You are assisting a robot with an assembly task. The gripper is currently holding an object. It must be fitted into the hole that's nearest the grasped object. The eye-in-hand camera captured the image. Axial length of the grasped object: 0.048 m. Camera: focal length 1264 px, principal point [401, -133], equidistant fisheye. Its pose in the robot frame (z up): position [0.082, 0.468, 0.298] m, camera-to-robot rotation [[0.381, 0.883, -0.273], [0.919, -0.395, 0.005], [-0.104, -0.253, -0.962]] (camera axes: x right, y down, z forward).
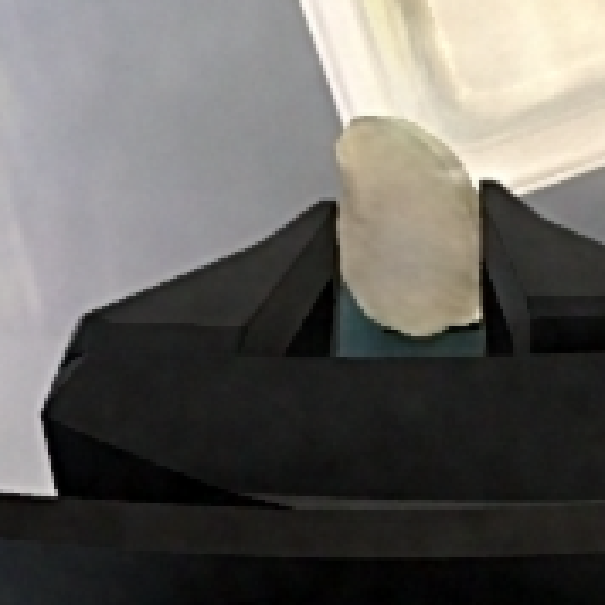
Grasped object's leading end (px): [429, 333]
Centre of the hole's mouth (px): [459, 324]
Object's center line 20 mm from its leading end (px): [412, 249]
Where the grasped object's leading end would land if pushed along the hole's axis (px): [430, 337]
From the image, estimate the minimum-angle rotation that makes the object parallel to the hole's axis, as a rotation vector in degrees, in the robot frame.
[-3, -11, 1]
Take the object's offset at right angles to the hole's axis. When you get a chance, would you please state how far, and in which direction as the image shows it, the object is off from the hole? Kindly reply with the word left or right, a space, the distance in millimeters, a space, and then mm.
left 5 mm
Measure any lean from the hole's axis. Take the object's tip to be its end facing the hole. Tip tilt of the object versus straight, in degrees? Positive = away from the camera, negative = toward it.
+12°
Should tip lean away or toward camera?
toward
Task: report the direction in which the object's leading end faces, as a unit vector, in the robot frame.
[0.73, -0.21, -0.65]
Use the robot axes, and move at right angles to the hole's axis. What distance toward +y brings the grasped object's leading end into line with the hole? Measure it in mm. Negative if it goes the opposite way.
5
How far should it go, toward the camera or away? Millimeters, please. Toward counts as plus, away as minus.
-2 mm
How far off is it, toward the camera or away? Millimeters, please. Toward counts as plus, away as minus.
+2 mm
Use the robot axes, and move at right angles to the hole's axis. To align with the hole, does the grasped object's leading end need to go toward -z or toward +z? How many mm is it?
3 mm -z
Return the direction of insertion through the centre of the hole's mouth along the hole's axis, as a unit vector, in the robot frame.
[0.84, -0.23, -0.49]
